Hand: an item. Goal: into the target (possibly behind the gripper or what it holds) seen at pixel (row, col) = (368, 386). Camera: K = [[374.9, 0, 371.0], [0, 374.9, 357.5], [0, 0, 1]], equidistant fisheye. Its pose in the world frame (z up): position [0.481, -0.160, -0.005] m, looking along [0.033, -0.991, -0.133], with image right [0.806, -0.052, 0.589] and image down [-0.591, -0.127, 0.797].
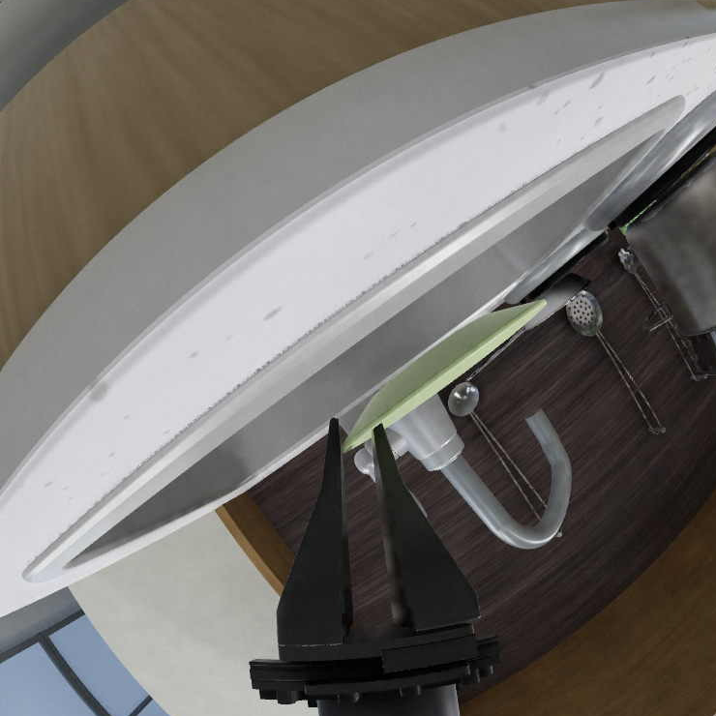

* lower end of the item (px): [431, 360]
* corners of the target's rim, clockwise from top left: [49, 577], [675, 120], [527, 276], [242, 485]
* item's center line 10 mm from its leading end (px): [445, 380]
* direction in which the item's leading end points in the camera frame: [-0.57, -0.80, 0.20]
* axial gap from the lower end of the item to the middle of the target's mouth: 7 mm
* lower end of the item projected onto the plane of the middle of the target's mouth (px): [420, 345]
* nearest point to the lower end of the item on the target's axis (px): [398, 384]

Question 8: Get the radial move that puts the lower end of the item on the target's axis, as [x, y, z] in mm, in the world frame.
[-16.8, 7.9, 0.0]

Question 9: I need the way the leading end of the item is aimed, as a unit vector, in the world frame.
[0.02, -0.07, -1.00]

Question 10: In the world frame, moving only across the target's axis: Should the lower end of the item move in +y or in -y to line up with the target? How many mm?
Unclear from this view: somewhere between 3 mm -y and 13 mm +y. I'd look again from closer, or from another side.

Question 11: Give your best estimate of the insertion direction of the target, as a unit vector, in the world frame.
[0.00, 0.00, -1.00]

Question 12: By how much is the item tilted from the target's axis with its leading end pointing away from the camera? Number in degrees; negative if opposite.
+4

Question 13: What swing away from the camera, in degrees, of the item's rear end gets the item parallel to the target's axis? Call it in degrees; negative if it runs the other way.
+4

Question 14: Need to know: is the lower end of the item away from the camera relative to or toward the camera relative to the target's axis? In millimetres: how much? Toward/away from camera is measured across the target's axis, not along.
Unclear from this view: somewhere between 6 mm away and 21 mm away. I'd look again from closer, or from another side.

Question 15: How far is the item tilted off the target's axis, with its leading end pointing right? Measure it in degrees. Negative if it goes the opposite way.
+1
